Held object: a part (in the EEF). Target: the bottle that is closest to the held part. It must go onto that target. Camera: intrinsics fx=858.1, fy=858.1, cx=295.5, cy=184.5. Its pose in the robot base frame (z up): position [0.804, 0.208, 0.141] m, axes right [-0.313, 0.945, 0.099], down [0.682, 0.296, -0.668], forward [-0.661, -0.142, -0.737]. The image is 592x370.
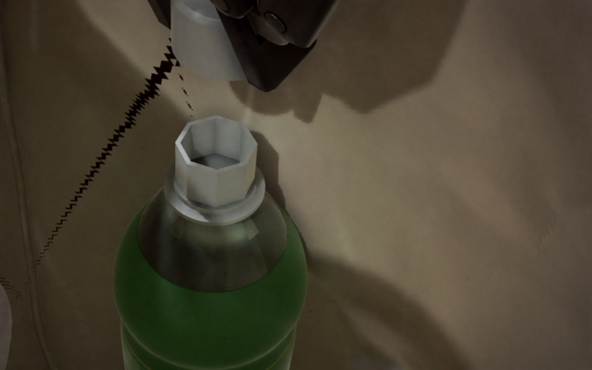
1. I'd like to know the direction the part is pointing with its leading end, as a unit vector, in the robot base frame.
[-0.02, -0.01, -1.00]
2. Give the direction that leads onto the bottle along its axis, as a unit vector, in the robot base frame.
[0.00, 0.00, -1.00]
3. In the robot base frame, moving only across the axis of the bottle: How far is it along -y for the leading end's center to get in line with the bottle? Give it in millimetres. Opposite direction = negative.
-0.2
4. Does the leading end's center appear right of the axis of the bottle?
yes
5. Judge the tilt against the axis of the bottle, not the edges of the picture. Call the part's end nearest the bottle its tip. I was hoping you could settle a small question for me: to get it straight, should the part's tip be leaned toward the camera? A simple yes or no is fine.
Yes
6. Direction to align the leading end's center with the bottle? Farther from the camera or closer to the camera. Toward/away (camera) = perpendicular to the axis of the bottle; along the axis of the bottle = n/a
closer
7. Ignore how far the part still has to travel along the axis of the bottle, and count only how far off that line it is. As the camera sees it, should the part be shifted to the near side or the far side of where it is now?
the near side
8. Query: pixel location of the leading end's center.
(226, 43)
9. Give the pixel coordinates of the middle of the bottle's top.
(216, 143)
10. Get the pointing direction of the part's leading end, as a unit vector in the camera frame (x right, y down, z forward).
[-0.10, 0.65, 0.75]
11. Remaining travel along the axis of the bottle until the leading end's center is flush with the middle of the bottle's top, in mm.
34.7 mm
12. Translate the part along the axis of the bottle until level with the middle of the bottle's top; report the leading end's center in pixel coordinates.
(221, 133)
